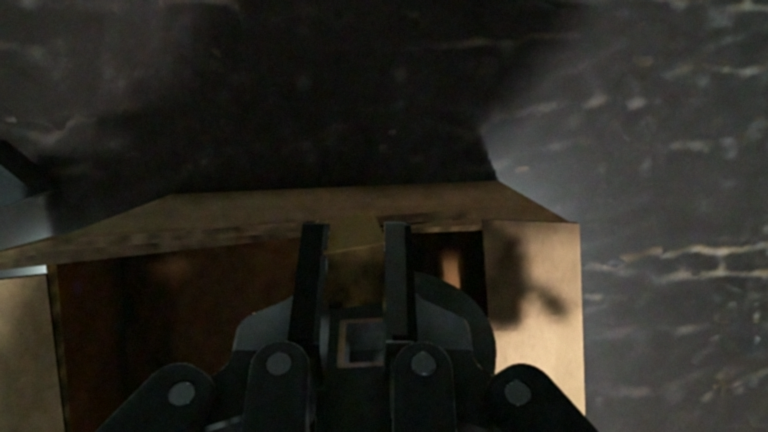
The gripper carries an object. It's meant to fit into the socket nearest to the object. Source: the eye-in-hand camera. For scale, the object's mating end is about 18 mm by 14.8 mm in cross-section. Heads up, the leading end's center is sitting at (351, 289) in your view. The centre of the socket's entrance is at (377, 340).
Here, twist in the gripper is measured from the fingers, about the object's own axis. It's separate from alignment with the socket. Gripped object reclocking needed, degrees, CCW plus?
-14°
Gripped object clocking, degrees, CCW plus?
+14°
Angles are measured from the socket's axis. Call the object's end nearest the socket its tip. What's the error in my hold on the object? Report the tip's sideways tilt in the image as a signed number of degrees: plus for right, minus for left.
-6°
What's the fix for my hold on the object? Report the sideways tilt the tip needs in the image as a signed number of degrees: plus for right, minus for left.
6°
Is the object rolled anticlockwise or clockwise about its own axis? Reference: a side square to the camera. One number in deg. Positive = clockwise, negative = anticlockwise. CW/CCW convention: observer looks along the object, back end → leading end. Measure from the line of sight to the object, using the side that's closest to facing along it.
-14
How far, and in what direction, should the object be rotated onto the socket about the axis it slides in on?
14 degrees clockwise
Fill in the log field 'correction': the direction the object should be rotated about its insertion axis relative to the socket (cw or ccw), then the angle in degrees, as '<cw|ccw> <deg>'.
cw 14
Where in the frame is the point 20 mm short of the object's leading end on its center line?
(353, 230)
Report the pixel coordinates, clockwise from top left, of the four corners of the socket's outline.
(346, 323), (407, 320), (410, 359), (344, 363)
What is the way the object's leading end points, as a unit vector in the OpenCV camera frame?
[-0.06, 0.83, 0.55]
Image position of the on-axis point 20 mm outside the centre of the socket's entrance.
(372, 289)
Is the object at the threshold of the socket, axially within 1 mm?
No
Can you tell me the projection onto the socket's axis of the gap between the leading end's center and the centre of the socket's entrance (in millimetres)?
20.6 mm
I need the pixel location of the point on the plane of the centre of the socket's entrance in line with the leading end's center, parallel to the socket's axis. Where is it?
(357, 341)
